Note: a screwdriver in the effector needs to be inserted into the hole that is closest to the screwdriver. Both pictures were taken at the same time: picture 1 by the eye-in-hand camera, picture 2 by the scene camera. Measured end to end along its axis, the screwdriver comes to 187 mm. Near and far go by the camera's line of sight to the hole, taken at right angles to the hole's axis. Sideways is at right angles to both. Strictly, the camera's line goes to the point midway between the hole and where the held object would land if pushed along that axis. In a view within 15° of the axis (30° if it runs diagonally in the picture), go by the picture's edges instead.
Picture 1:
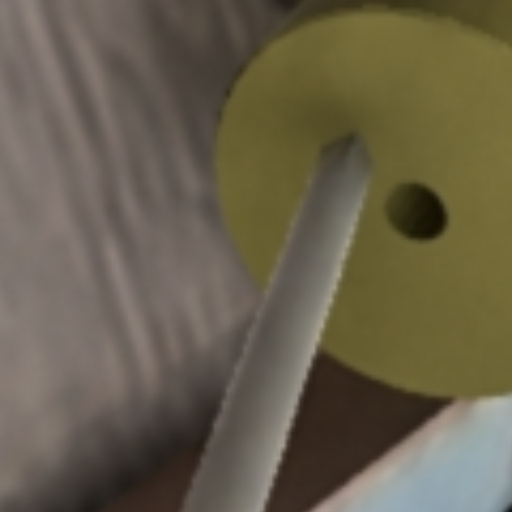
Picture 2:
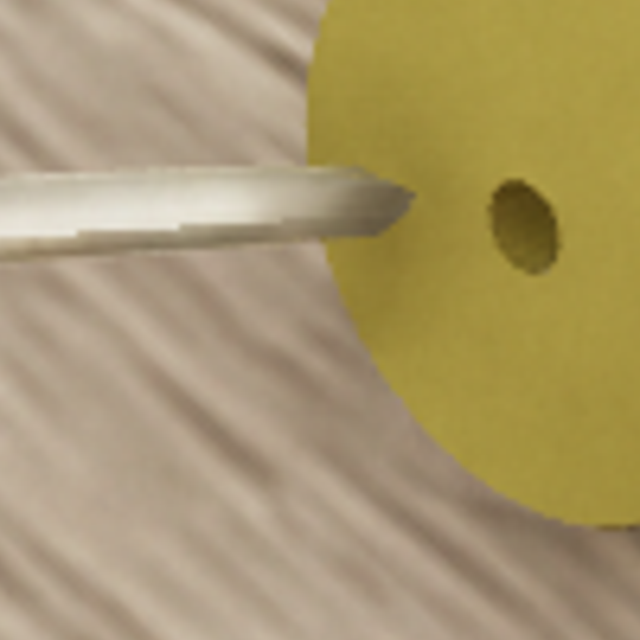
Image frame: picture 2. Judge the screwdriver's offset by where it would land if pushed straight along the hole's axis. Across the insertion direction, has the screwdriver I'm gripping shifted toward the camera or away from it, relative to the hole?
It has shifted away from the camera.

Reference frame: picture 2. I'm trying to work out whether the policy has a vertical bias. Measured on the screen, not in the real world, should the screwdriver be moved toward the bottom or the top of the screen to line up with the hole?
Bottom

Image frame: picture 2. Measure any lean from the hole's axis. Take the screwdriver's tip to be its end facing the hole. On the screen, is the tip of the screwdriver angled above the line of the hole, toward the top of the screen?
No

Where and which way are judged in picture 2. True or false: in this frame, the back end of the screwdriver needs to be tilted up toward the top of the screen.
False

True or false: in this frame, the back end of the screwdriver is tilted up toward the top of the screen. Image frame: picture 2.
True

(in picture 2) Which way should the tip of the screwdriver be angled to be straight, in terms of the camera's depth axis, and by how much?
Toward the camera, 11°

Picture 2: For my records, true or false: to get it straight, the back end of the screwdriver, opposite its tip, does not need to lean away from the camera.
False

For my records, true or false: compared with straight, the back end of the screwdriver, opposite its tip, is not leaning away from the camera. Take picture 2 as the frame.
True
